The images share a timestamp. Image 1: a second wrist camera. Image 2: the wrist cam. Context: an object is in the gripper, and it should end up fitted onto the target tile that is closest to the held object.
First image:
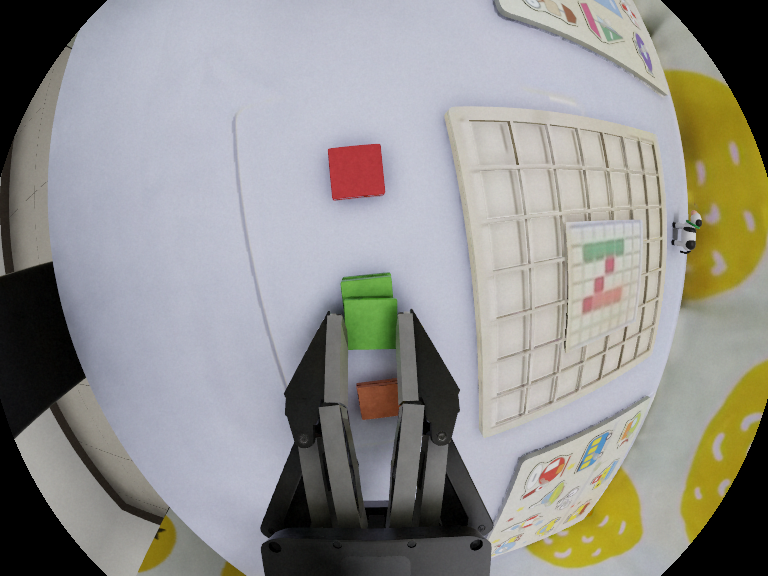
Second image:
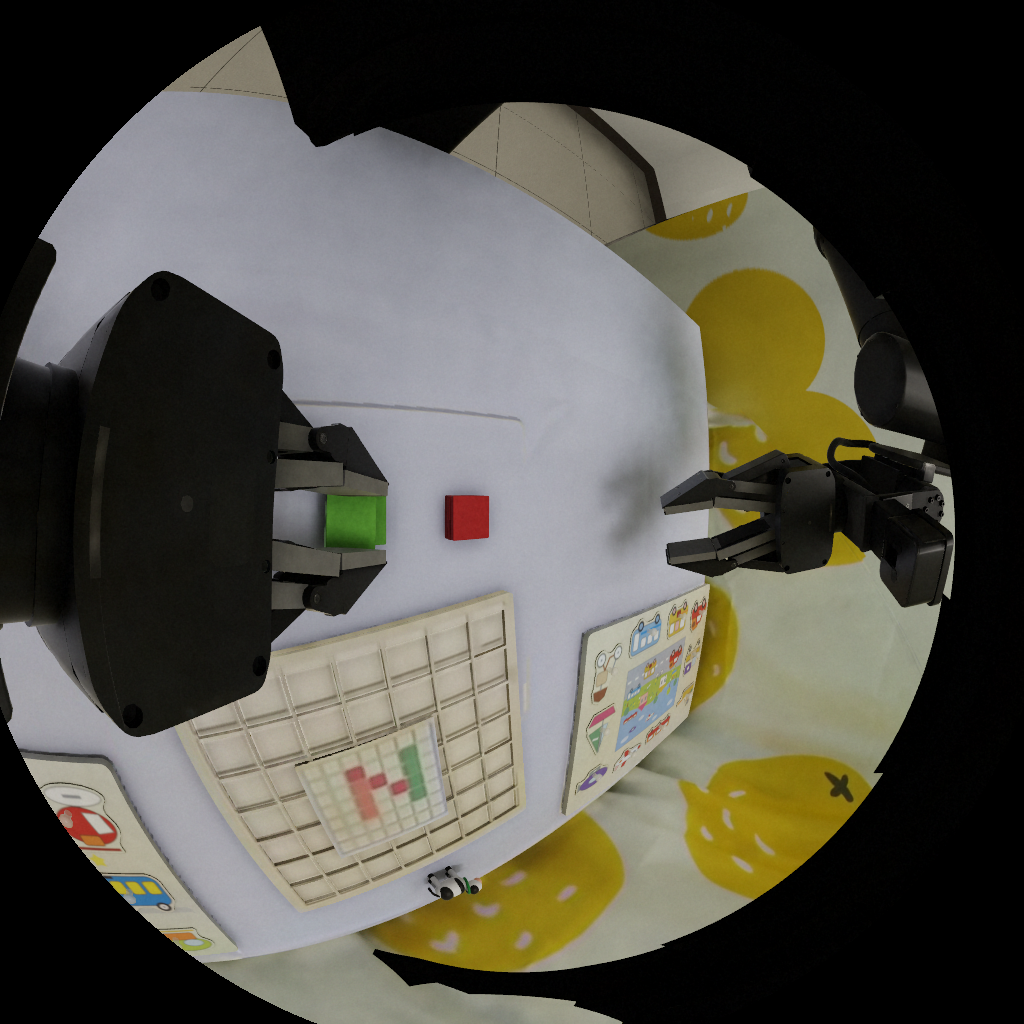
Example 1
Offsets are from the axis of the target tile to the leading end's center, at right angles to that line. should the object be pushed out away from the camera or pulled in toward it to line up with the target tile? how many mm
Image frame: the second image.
pushed out away from the camera, 8 mm

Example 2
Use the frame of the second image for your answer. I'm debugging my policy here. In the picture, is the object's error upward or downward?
Downward

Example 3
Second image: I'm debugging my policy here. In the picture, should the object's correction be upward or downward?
Upward

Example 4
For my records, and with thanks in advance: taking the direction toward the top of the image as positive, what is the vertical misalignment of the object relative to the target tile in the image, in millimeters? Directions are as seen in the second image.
-2 mm

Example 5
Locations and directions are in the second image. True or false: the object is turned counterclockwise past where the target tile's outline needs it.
False
